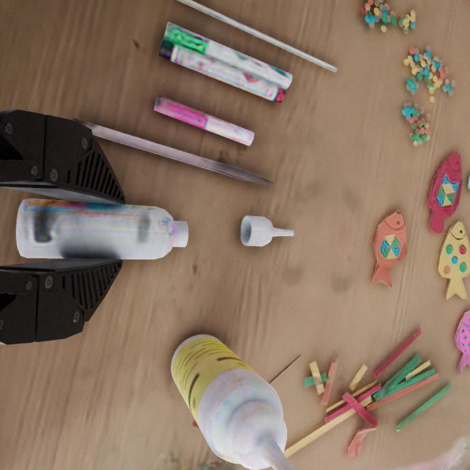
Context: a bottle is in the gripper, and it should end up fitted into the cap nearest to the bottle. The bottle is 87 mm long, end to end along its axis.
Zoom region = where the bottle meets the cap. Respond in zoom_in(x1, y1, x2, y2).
zoom_in(40, 100, 290, 350)
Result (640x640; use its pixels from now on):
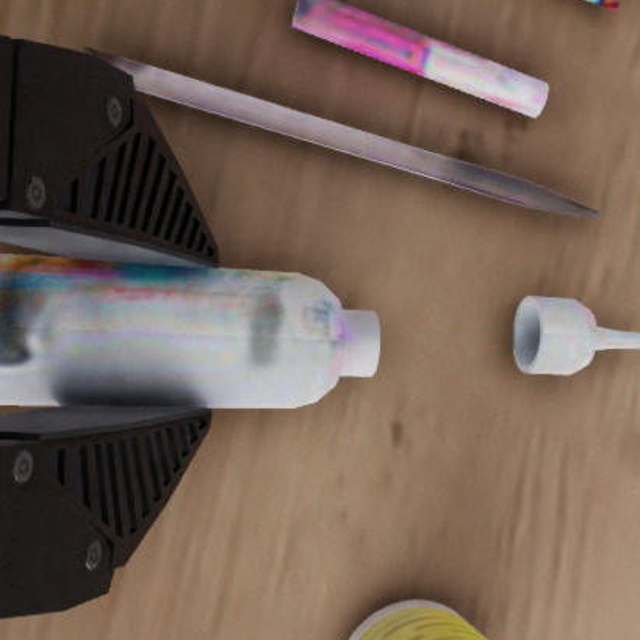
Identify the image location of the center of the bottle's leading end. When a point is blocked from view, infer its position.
[371, 343]
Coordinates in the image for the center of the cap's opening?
[527, 334]
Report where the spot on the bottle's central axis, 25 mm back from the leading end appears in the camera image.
[263, 339]
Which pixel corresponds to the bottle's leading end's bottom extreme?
[370, 376]
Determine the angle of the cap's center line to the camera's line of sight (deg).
67
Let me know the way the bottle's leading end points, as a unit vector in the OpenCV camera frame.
[0.92, 0.04, 0.38]
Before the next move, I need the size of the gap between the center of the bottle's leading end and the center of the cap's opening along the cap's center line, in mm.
41.4
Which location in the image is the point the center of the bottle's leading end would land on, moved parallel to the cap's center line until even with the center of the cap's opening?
[532, 351]
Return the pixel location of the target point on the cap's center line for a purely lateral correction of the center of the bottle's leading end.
[368, 325]
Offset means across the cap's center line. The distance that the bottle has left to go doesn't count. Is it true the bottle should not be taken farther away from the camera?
No
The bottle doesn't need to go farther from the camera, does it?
Yes, it does.
